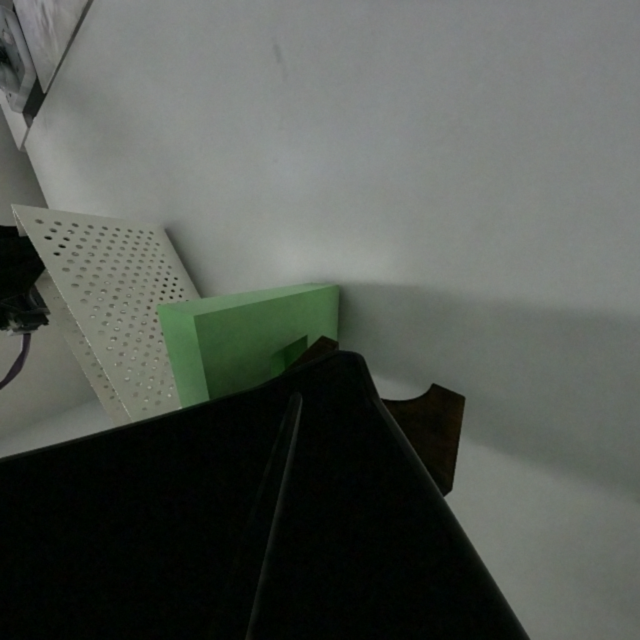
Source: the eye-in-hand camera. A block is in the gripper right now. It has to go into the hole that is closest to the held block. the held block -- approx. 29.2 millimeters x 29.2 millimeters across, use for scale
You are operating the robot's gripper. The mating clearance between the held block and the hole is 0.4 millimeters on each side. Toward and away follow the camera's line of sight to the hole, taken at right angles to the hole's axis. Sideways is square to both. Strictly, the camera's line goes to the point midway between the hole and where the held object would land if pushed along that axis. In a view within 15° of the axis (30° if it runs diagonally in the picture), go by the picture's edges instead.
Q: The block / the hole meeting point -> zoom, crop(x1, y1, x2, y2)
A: crop(210, 220, 500, 510)
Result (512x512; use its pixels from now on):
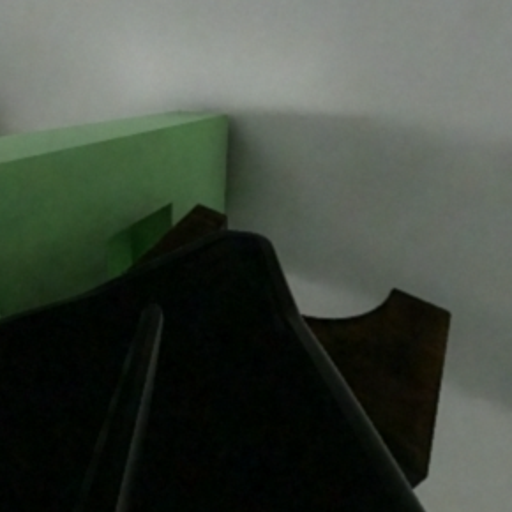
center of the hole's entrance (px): (144, 263)
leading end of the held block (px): (170, 270)
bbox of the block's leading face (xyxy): [121, 201, 204, 340]
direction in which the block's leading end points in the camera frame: [-0.80, -0.30, 0.52]
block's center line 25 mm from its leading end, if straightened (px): (256, 301)
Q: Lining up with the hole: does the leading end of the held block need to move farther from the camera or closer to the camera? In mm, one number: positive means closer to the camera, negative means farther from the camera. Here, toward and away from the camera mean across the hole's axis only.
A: -3.7
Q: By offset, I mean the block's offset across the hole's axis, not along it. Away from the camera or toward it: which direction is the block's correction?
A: Away from the camera.
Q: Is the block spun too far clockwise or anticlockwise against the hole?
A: anticlockwise
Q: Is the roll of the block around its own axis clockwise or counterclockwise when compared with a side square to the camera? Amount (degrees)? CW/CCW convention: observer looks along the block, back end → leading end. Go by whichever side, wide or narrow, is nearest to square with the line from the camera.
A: 28° clockwise
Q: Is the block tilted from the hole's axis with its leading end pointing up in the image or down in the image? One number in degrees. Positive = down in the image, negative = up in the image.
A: -9
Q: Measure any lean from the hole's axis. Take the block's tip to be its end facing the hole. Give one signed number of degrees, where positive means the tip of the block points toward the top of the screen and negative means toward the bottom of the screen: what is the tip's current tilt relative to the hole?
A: 9
